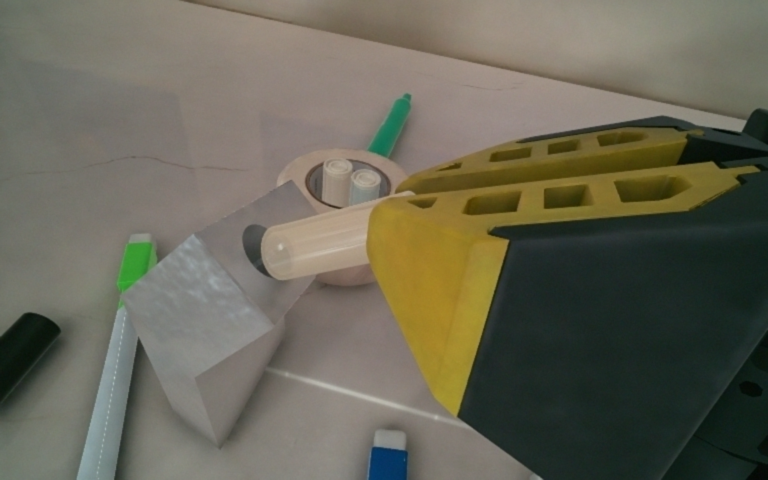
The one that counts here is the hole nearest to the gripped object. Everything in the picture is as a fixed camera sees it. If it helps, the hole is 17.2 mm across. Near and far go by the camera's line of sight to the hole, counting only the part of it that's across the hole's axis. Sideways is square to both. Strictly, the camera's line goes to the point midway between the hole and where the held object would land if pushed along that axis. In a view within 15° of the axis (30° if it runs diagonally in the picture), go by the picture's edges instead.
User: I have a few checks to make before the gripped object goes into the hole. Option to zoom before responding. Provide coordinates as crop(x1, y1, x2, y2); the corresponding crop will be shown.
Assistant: crop(220, 140, 430, 350)
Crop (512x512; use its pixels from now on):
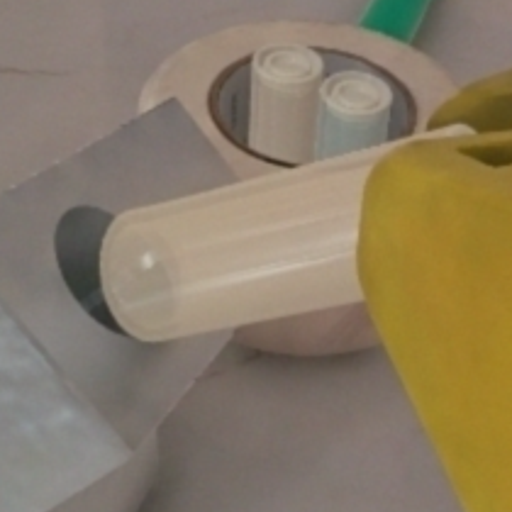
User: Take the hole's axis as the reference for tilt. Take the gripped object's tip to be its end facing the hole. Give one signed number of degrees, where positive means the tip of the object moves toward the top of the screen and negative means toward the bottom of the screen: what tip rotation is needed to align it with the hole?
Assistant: -18
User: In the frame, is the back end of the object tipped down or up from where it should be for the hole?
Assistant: down
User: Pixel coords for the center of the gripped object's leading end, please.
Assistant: (146, 276)
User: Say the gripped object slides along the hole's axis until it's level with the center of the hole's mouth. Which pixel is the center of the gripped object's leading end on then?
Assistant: (129, 288)
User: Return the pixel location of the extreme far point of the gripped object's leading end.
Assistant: (182, 252)
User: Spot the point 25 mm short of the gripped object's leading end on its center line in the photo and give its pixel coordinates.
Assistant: (336, 231)
